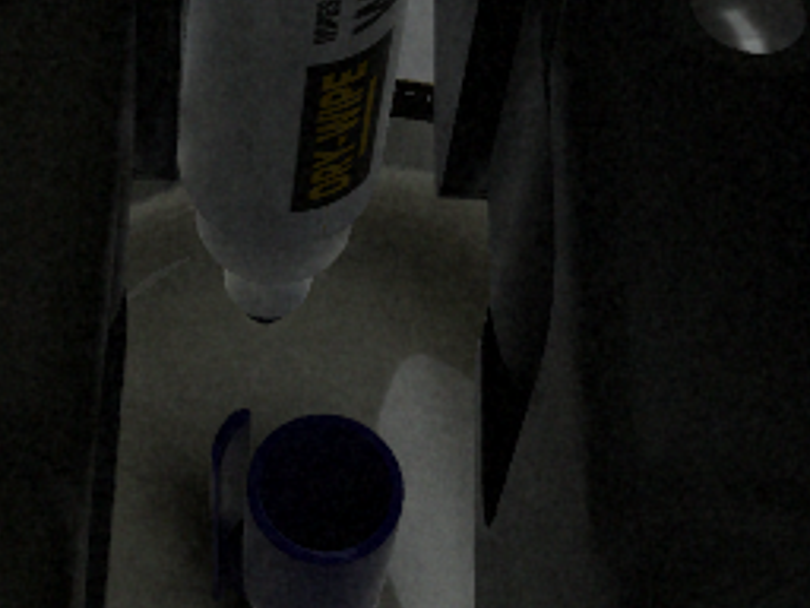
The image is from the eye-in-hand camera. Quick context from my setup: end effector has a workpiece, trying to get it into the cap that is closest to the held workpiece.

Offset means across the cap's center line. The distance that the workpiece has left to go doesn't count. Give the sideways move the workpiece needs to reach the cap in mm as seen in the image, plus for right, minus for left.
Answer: +7.4 mm
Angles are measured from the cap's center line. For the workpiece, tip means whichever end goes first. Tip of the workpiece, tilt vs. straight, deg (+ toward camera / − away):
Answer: -3.4°
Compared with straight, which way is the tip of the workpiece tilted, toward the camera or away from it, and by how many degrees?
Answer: Away from the camera, 3.4°
